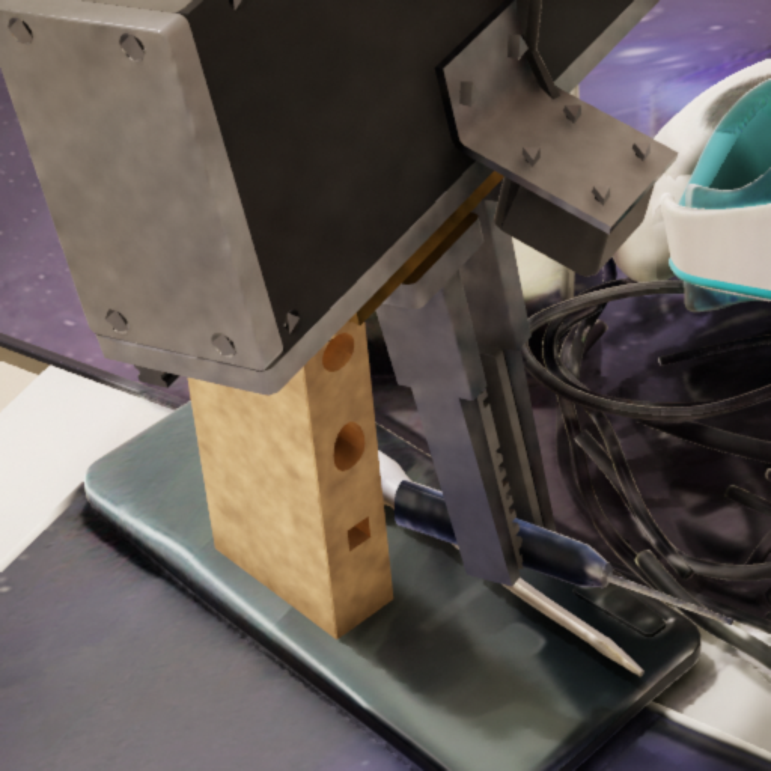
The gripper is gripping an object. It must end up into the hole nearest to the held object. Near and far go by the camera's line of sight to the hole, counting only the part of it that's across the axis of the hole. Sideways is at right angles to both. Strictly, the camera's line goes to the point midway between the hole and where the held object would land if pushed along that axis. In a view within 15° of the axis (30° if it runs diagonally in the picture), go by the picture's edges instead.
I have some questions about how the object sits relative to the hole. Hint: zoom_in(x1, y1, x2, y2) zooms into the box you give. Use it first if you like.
zoom_in(250, 400, 530, 680)
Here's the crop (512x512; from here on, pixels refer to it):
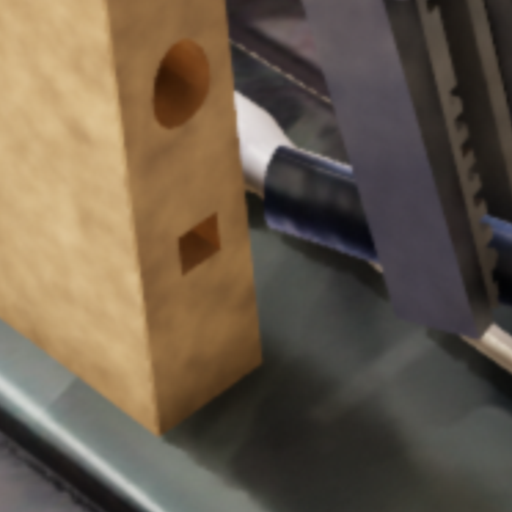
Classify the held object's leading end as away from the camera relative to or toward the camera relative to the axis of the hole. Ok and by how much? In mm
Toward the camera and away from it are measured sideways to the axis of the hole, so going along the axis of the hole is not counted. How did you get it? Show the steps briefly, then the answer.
Leading end at [276, 183], hole at [181, 83]
Gap along the axis ≈ 17.0 mm
Pushed straight in, it lands at [185, 123]
Its miss has a component of 26.2 px away from the camera
Scale that way ≈ 4.55 px/mm
Offset = 26.2 / 4.55 = 5.8 mm
=> 5.8 mm away
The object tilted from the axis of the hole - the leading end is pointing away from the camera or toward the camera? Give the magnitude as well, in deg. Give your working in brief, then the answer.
If it were straight, the object would be seen about 56° from end-on
It's seen about 63° from end-on
Its rear end leans 63 - 56 = 7° away from the camera, so its leading end points toward the camera
=> 7° toward
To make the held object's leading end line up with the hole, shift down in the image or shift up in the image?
Up
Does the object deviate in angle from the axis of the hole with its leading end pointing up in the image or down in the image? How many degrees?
13° down
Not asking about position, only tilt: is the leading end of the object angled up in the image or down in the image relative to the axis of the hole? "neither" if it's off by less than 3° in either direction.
Down
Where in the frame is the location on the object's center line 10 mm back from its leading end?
[342, 207]
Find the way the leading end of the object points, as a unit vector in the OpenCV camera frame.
[-0.84, -0.27, 0.47]
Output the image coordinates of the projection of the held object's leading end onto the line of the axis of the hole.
[272, 143]
